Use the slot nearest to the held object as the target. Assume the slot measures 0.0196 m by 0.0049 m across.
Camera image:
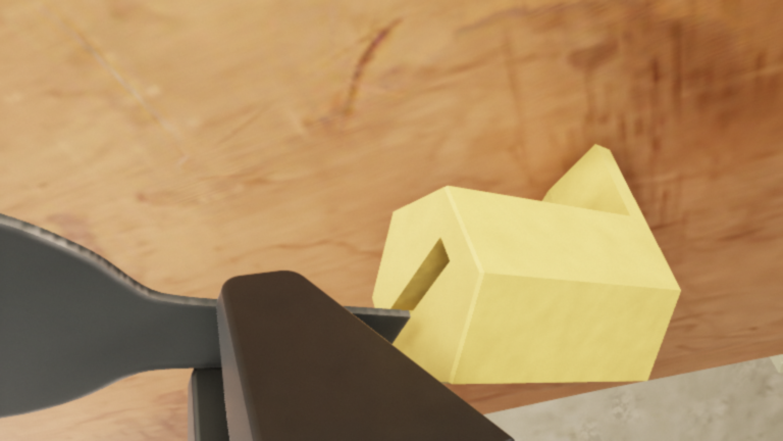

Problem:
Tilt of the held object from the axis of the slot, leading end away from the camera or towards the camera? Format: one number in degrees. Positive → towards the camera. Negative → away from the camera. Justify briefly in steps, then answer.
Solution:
Leading end at (393, 337)
50 mm back along its center line: (31, 334)
If it were straight, that would be at (30, 328)
The difference has a component of 2.3 px away from the camera
At about 0.82 px/mm, that's 2.3 / 0.82 = 2.8 mm
Its tail end leans asin(2.8 / 50) = 3° that way, so its leading end points towards the camera
Answer: 3
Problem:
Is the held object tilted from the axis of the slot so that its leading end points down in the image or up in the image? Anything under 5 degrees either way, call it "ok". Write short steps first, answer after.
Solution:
Leading end at (393, 337)
50 mm back along its center line: (31, 334)
If it were straight, that would be at (30, 328)
The difference has a component of 7.5 px down in the image
At about 8.32 px/mm, that's 7.5 / 8.32 = 0.9 mm
Its tail end leans asin(0.9 / 50) = 1° that way, so its leading end points up in the image
Answer: ok
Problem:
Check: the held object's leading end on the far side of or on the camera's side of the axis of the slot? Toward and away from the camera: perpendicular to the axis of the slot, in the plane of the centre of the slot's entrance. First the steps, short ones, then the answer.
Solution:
Leading end at (393, 337), slot at (417, 287)
Gap along the axis ≈ 3.3 mm
Pushed straight in, it lands at (411, 338)
Its miss has a component of 3.8 px away from the camera
Scale that way ≈ 3.05 px/mm
Offset = 3.8 / 3.05 = 1.2 mm
Answer: Far side
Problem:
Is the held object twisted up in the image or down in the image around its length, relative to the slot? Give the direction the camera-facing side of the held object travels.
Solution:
Down
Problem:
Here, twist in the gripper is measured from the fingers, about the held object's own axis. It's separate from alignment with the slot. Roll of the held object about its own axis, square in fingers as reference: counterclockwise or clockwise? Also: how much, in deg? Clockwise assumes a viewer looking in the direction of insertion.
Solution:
1 degree clockwise
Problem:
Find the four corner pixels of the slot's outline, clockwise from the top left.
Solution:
(440, 236), (449, 261), (396, 332), (390, 309)
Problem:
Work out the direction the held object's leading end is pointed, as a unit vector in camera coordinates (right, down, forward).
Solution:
[0.91, 0.09, 0.40]
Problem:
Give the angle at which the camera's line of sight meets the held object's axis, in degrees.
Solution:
65
